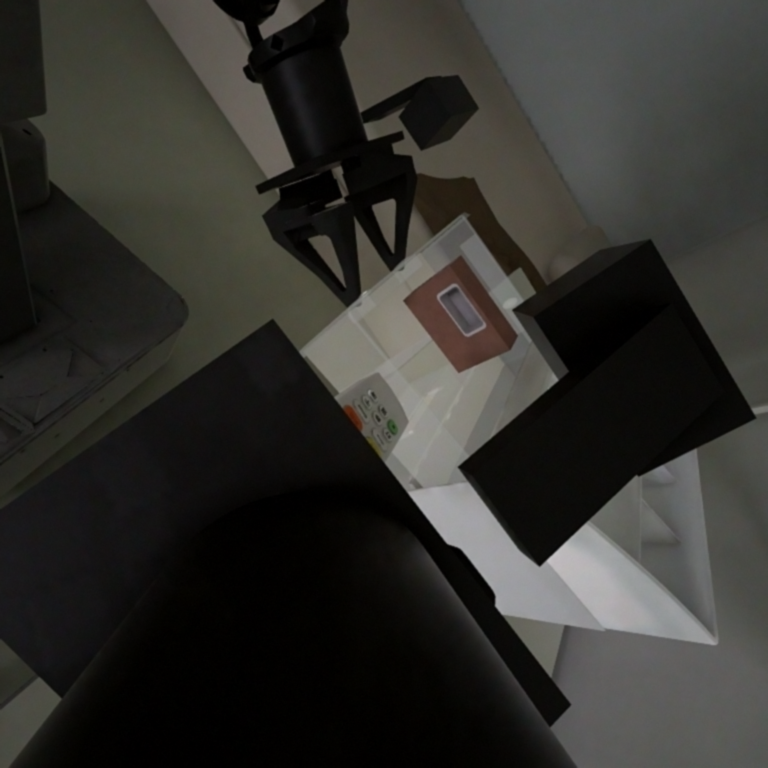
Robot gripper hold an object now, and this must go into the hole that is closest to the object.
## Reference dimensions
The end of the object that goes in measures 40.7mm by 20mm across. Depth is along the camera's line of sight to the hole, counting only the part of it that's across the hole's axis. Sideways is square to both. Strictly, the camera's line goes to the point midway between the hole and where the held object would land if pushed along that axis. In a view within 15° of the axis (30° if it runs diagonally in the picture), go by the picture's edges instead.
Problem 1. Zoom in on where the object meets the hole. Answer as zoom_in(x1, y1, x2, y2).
zoom_in(310, 260, 550, 500)
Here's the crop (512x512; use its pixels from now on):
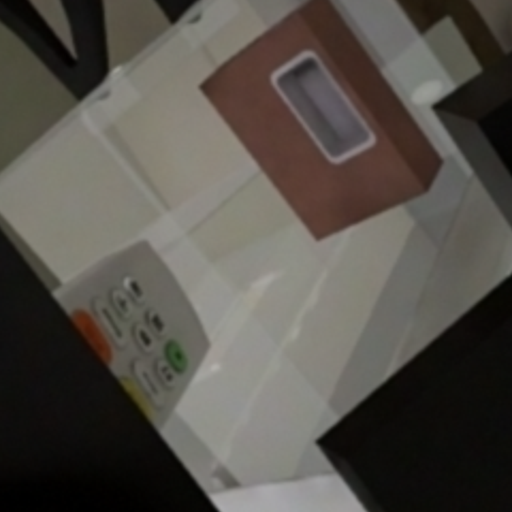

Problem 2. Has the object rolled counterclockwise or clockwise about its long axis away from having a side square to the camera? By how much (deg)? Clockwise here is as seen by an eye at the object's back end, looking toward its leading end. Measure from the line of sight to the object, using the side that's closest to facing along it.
clockwise, 21°

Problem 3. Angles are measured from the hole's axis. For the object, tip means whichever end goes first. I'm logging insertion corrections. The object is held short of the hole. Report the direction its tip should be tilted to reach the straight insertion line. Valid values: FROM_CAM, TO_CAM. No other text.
TO_CAM

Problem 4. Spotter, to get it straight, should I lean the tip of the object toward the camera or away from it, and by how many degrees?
Toward the camera, 9°

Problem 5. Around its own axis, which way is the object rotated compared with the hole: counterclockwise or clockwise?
clockwise

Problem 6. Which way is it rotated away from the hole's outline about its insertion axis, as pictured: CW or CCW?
CW

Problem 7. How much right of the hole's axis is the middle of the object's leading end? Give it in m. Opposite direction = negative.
-0.002

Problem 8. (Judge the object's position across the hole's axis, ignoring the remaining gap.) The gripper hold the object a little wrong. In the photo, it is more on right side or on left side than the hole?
Left side
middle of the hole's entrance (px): (322, 109)
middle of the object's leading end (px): (161, 297)
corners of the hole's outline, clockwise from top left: (273, 80), (311, 54), (372, 138), (332, 160)
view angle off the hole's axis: 33°
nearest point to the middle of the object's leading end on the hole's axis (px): (167, 302)
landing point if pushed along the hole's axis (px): (317, 105)
